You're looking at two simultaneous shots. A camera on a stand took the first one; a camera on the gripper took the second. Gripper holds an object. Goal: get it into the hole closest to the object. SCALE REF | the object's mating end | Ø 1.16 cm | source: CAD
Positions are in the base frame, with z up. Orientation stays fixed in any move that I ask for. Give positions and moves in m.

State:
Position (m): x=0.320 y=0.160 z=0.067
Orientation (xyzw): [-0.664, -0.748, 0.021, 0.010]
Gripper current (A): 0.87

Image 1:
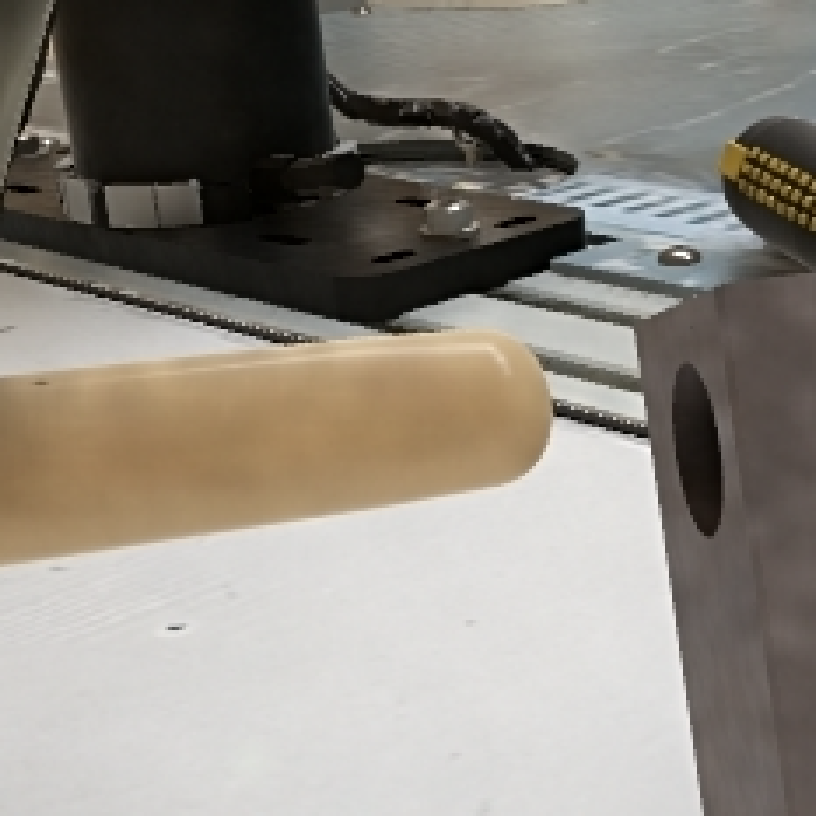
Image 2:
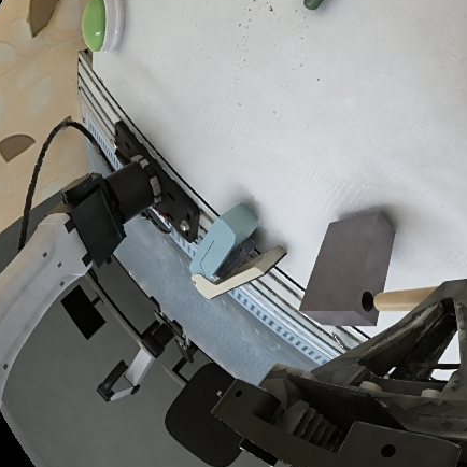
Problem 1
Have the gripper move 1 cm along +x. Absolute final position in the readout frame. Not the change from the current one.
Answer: x=0.330 y=0.160 z=0.067
